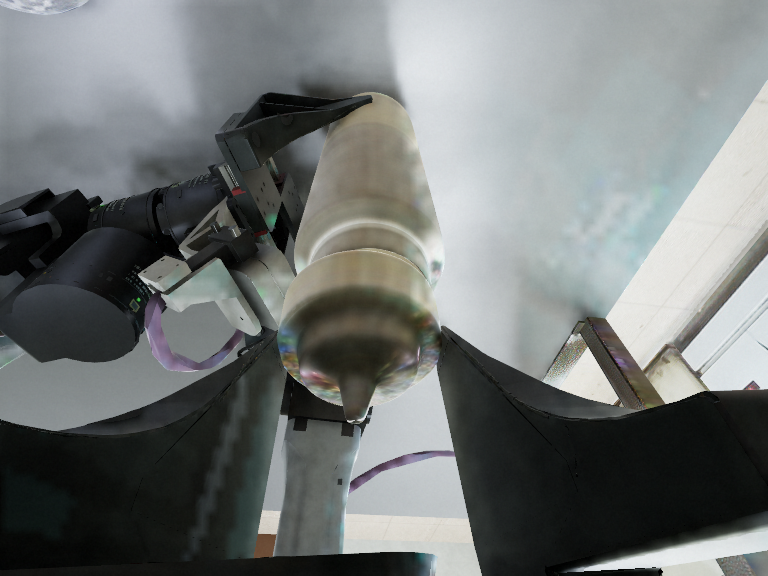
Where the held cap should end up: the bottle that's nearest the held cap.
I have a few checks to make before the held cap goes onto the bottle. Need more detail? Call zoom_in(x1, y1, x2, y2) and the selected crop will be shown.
zoom_in(260, 170, 550, 460)
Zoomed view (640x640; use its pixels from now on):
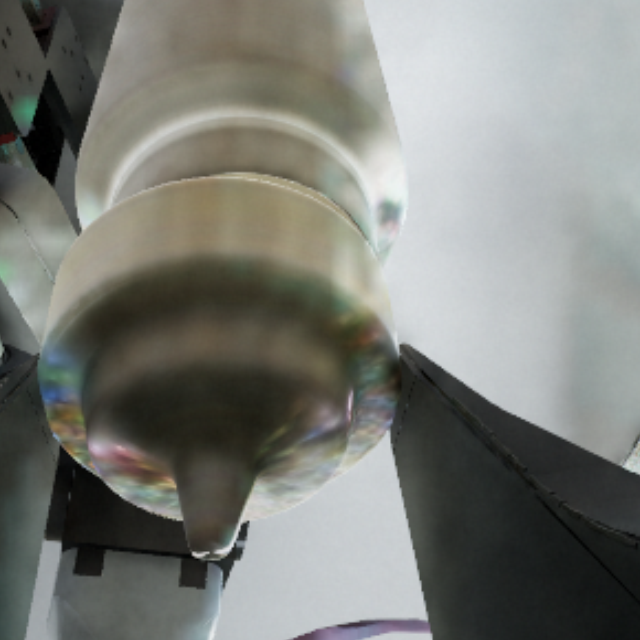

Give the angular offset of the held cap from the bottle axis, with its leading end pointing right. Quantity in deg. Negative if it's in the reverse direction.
-1

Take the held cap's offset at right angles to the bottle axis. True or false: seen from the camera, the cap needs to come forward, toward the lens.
False

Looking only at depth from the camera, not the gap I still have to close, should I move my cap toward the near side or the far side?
Toward the far side.

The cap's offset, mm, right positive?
-3 mm

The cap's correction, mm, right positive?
3 mm
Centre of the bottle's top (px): (241, 286)
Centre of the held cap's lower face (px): (222, 313)
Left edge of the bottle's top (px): (100, 282)
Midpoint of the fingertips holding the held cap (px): (221, 341)
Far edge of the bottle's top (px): (238, 383)
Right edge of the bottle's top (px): (380, 289)
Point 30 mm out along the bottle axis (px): (239, 405)
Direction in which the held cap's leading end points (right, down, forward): [-0.04, -0.63, 0.78]

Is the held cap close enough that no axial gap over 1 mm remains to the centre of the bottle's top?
No
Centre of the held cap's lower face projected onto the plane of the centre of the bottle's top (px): (224, 275)
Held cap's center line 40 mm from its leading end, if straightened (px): (215, 503)
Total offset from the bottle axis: 4 mm
